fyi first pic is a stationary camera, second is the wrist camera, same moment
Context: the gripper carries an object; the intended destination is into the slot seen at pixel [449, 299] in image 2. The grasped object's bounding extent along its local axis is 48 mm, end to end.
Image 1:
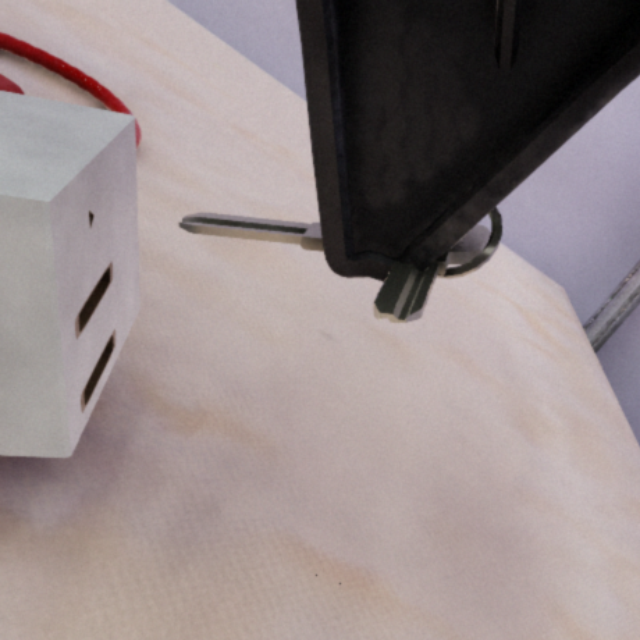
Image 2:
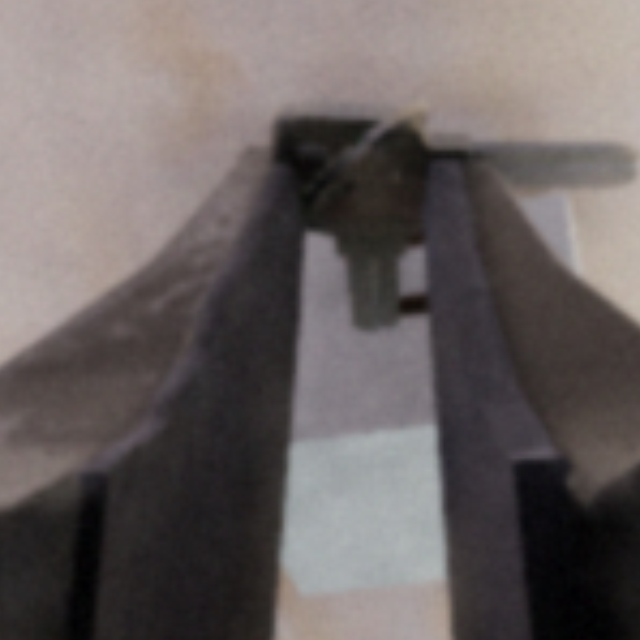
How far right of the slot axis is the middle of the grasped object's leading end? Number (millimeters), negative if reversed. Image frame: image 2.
-10.1
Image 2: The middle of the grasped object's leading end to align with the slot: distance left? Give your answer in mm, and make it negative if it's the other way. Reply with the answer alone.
-10.1
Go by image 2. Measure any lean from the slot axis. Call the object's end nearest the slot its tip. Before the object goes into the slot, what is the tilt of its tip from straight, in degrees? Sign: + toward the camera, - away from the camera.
-9°
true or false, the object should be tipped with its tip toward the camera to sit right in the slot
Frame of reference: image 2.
true
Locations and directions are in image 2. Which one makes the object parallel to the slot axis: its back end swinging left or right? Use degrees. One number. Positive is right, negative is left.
-10
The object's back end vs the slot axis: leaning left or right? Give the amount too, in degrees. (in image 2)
Right, 10 degrees
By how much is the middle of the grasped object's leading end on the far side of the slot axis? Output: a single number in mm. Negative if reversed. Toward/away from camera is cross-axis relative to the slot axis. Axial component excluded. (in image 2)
-7.9
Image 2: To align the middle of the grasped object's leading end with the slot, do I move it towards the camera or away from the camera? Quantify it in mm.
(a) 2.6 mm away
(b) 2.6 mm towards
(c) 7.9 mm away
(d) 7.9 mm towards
c
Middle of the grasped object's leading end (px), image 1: [182, 221]
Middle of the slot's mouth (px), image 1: [95, 297]
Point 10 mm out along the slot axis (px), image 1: [173, 305]
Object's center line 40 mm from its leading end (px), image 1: [450, 250]
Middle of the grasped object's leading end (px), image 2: [375, 327]
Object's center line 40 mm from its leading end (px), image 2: [365, 134]
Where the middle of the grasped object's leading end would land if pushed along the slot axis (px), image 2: [393, 372]
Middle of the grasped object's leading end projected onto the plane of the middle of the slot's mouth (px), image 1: [104, 210]
